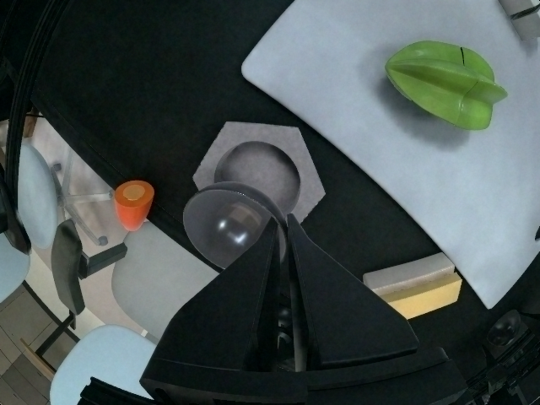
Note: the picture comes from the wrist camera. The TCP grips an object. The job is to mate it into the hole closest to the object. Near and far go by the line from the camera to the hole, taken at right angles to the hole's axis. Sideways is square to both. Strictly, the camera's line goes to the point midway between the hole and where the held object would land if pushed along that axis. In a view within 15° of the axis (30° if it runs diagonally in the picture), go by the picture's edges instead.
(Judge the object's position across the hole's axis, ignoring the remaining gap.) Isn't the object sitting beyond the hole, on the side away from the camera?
Yes

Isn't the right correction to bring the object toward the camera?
Yes

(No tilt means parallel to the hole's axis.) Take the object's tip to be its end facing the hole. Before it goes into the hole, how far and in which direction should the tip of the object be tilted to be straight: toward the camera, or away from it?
16° away from the camera
